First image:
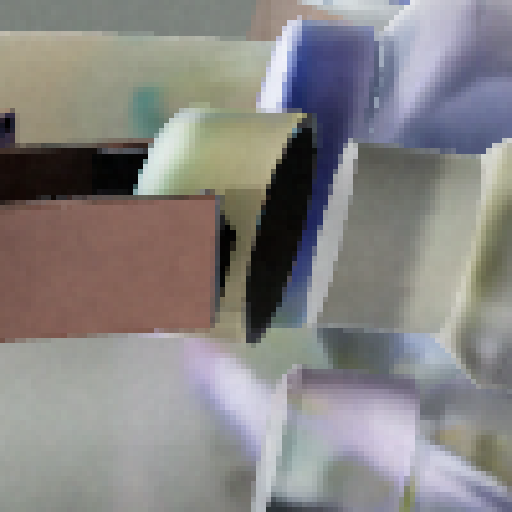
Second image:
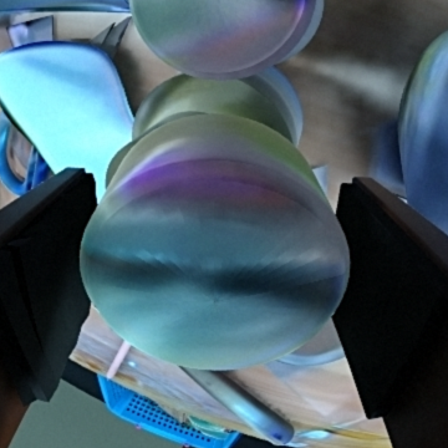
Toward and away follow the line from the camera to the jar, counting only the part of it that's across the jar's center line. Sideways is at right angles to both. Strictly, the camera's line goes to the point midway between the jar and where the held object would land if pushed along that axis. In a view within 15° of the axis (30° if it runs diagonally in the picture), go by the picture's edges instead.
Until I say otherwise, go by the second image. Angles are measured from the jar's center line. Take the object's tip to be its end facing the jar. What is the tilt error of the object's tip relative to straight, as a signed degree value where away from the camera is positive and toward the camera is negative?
+9°

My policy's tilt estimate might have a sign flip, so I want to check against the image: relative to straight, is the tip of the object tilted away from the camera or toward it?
The tip is tilted away from the camera.

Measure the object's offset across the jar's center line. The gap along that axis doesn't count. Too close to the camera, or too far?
Too close.

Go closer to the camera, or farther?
Farther.

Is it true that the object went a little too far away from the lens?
No

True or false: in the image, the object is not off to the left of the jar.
True

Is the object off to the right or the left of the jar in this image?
The right

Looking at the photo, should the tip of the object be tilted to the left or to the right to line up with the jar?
To the right.
